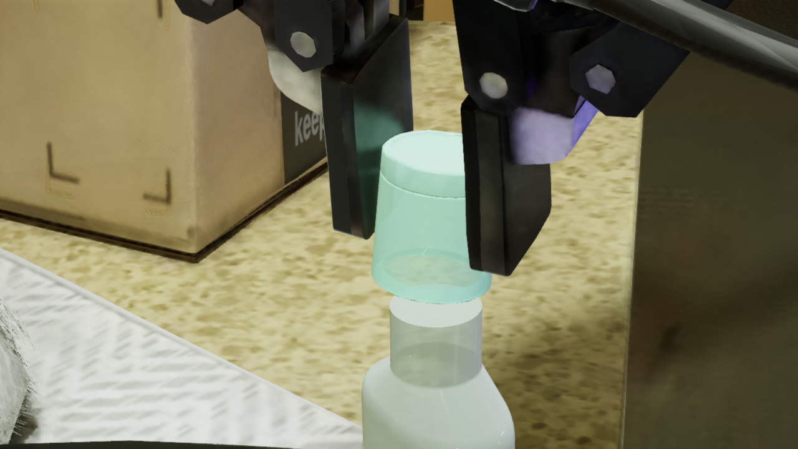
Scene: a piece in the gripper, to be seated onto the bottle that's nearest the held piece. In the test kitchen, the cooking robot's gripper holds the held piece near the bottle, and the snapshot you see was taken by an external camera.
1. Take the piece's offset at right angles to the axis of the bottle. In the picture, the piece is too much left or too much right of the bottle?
Too much left
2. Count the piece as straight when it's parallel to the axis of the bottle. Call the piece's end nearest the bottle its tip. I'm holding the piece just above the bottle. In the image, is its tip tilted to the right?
No
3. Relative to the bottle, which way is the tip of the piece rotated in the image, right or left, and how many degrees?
Left, 6 degrees
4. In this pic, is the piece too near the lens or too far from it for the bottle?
Too near
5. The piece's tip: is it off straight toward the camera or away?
Toward, by 3°.
